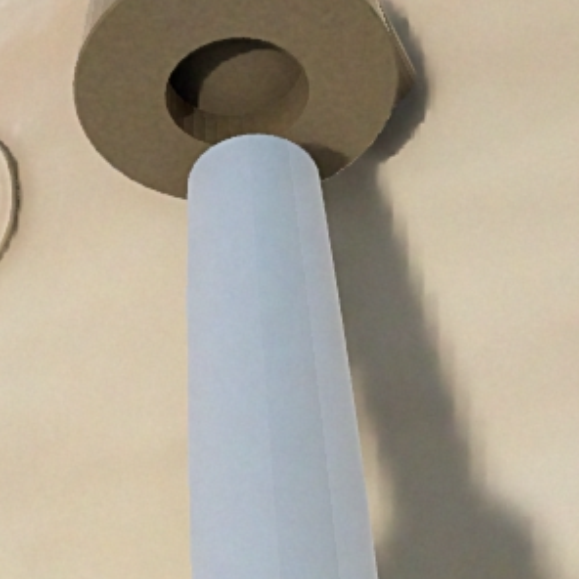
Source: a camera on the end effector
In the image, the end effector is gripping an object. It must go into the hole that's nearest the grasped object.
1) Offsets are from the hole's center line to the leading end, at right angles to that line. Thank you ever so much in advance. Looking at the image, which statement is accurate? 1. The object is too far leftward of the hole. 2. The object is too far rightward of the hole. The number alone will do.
2
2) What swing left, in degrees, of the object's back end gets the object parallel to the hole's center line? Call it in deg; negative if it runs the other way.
-0.8
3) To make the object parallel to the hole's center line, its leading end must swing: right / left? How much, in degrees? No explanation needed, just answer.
0.8° left
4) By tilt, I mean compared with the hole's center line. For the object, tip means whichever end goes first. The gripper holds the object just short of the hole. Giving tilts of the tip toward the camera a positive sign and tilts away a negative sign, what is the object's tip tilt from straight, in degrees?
-3.6°
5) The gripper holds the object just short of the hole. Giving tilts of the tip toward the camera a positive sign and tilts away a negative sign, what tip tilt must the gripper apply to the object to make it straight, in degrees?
+3.6°
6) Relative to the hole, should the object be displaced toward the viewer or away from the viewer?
Toward the viewer
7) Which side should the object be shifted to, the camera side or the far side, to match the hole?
The camera side, 4 mm.
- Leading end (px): (253, 184)
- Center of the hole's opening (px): (237, 95)
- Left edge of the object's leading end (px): (188, 190)
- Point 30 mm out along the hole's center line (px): (246, 192)
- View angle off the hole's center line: 36.3°
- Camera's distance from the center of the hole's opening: 16.1 cm
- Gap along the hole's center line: 24 mm
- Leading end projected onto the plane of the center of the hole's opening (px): (246, 109)
